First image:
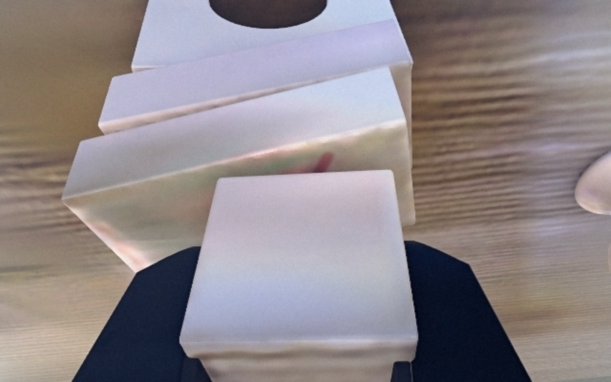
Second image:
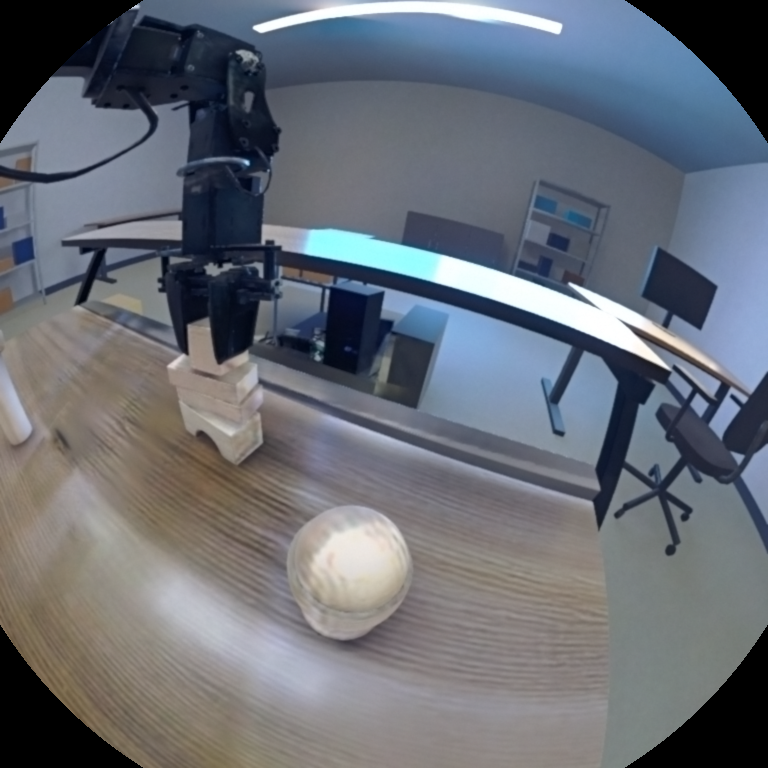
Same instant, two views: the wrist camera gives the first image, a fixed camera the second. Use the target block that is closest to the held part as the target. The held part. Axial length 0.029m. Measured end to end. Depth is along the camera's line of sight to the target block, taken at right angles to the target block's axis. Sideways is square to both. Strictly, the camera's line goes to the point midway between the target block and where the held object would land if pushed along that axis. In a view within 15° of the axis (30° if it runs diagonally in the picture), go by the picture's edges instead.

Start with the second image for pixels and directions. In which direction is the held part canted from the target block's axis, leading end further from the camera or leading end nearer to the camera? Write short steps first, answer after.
Leading end at (219, 364)
10 mm back along its center line: (218, 349)
If it were straight, that would be at (218, 350)
The difference has a component of 1.0 px further from the camera
At about 0.71 px/mm, that's 1.0 / 0.71 = 1.4 mm
Its rear end leans asin(1.4 / 10) = 8° that way, so its leading end points nearer to the camera
So: nearer
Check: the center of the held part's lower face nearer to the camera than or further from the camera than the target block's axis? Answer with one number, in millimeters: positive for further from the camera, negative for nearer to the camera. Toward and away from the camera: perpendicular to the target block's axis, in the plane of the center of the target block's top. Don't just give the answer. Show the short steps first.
The second image: leading end at (219, 364), target block at (210, 364)
The first image: leading end at (310, 229), target block at (252, 214)
Let g be the gap along the axis, d the offset away from the second image's camera, and s the offset to the right in the second image
s ≈ 6.4 mm
In the second image it looks -0.5 mm out along the axis: 0.87 g + 0.49 d - 0.01 s = -0.5
In the first image it looks 10.4 mm across the axis (right is positive): -0.83 d + 0.55 s = 10.4
Solving: g = 4.2 mm, d = -8.3 mm
So: -8.3
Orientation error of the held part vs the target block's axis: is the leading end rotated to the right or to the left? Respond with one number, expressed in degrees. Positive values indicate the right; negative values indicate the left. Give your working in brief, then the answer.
Leading end at (219, 364)
10 mm back along its center line: (218, 349)
If it were straight, that would be at (218, 350)
The difference has a component of 0.0 px to the left
At about 1.51 px/mm, that's 0.0 / 1.51 = 0.0 mm
Its rear end leans asin(0.0 / 10) = 0° that way
So: 0
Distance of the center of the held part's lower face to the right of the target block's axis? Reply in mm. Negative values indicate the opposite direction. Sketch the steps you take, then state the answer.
Leading end at (219, 364), target block at (210, 364)
Gap along the axis ≈ 4.1 mm
Pushed straight on, it lands at (220, 369)
Its miss has a component of 9.1 px to the right
Scale that way ≈ 1.44 px/mm
Offset = 9.1 / 1.44 = 6.3 mm
So: 6.3
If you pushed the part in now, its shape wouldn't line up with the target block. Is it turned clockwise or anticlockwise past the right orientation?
It's turned clockwise past it.
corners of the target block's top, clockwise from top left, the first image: (56, 200), (407, 120), (417, 226), (141, 281)
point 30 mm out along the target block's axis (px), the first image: (253, 379)
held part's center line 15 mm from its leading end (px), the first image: (307, 301)
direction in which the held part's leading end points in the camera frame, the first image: [0.03, -0.70, 0.71]
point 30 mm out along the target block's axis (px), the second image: (206, 323)
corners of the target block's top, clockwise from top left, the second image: (166, 366), (191, 347), (257, 363), (235, 385)
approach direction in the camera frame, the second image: [-0.17, 0.83, 0.53]
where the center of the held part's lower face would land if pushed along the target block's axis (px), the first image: (308, 211)
